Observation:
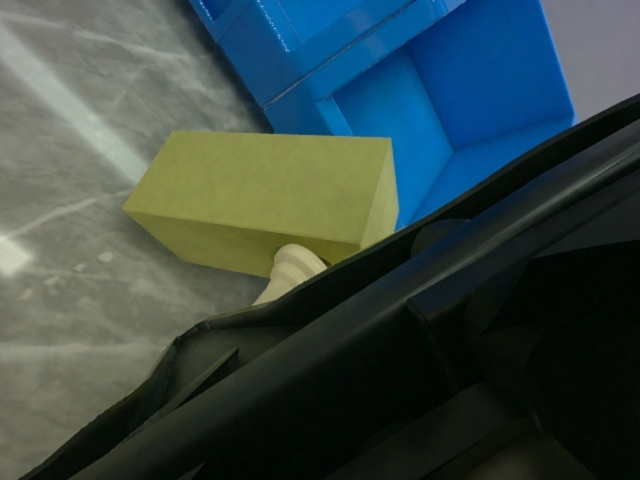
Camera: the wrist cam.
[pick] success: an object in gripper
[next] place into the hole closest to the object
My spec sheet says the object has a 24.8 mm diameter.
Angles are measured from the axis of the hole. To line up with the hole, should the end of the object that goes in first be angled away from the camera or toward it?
toward

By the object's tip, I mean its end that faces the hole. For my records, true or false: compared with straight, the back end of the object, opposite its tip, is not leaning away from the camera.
True

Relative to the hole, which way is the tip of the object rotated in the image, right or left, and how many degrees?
Right, 25.0 degrees

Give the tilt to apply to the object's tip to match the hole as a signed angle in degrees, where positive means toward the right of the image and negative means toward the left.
-25.0°

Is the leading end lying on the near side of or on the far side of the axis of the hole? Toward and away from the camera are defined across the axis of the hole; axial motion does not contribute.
near side

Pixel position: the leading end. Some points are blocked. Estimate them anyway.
(309, 272)

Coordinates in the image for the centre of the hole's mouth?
(303, 265)

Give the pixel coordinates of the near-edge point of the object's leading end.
(318, 255)

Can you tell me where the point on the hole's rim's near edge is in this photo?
(308, 251)

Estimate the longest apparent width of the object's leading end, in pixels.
74

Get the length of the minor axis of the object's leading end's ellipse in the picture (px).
34

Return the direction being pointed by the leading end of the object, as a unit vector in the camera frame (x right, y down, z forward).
[0.64, -0.56, 0.52]

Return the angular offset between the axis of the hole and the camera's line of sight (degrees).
68.5

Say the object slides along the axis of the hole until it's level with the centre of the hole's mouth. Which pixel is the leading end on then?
(314, 256)
